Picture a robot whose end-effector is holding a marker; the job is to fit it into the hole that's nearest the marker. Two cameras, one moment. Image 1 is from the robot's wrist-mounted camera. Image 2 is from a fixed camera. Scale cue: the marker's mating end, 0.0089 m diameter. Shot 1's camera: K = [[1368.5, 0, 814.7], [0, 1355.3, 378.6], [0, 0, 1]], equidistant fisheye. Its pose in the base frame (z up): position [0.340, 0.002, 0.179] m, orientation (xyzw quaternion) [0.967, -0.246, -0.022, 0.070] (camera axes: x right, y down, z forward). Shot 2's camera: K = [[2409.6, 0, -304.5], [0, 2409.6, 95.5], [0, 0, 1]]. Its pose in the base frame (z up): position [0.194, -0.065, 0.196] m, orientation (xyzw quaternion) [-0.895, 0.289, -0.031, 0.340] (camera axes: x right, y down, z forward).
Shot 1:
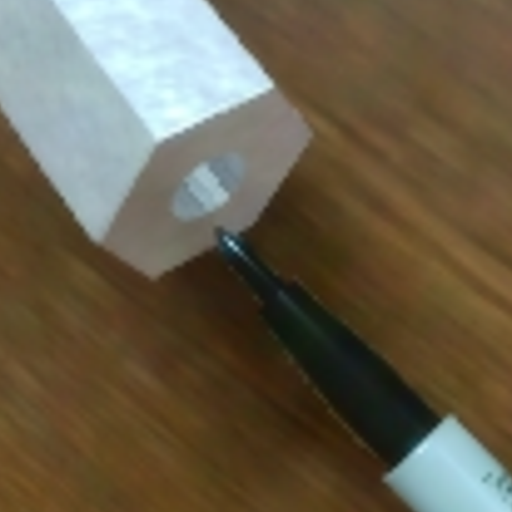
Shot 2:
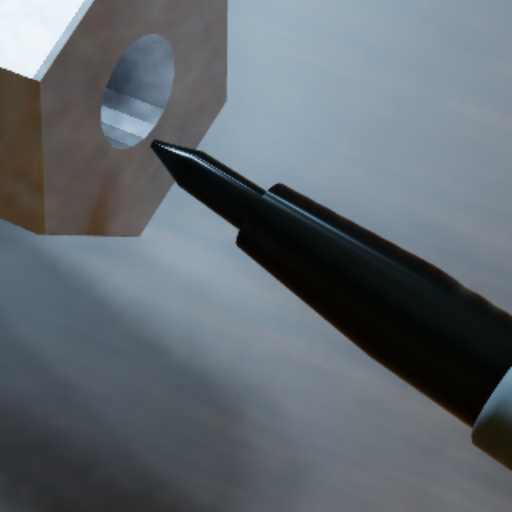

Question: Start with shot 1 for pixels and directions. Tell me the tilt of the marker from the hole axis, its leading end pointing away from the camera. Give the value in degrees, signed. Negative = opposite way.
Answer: -17

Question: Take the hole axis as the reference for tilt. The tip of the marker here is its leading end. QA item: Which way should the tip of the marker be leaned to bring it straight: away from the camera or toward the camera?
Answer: The tip should be leaned 17° away from the camera.

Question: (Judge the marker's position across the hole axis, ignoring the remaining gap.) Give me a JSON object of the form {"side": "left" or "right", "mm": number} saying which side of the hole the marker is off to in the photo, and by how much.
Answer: {"side": "left", "mm": 2.4}

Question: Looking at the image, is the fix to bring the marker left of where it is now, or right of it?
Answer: The fix is to bring it right.

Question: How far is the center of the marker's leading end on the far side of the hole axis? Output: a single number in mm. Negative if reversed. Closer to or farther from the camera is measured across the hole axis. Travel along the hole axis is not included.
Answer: +2.8

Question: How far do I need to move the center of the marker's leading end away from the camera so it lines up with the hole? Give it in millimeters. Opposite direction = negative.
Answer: -2.8
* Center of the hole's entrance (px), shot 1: (209, 186)
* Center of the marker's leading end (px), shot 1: (216, 228)
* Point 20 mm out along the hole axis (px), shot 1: (306, 308)
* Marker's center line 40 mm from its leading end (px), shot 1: (446, 477)
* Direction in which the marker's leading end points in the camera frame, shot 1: [-0.66, -0.73, -0.19]
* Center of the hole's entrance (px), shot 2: (138, 91)
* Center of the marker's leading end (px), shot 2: (153, 143)
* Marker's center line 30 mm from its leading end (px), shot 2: (455, 347)
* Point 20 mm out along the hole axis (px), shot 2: (340, 167)
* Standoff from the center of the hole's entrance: 3.5 mm
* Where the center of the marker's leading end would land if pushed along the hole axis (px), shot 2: (120, 130)
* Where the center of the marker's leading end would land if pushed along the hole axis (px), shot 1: (200, 208)

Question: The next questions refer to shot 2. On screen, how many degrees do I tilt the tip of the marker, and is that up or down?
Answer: 12°, down

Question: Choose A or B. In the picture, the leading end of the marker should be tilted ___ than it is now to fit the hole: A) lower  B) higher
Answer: A
